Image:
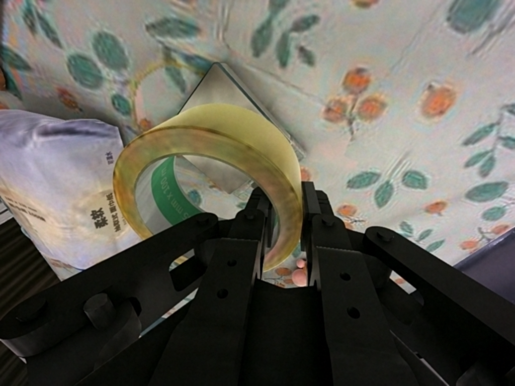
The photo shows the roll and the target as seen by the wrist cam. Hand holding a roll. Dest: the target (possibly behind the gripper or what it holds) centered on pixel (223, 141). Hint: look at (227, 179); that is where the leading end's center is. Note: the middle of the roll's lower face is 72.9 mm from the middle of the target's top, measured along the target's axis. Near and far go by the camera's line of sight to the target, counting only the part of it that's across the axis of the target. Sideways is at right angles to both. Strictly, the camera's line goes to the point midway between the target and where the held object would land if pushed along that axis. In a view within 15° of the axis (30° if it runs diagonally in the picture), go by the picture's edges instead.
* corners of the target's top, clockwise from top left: (214, 59), (292, 145), (229, 196), (159, 138)
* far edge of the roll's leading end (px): (200, 219)
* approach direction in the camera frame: [0.14, -0.58, 0.80]
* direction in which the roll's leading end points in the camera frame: [0.15, -0.57, 0.80]
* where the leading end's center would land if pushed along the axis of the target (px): (246, 141)
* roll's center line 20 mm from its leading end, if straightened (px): (219, 197)

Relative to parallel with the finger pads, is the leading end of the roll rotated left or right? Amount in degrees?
0 degrees

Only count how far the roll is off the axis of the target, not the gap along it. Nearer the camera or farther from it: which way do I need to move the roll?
Farther from it.

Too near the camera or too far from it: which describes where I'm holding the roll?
Too near the camera.
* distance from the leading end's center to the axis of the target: 24.3 mm
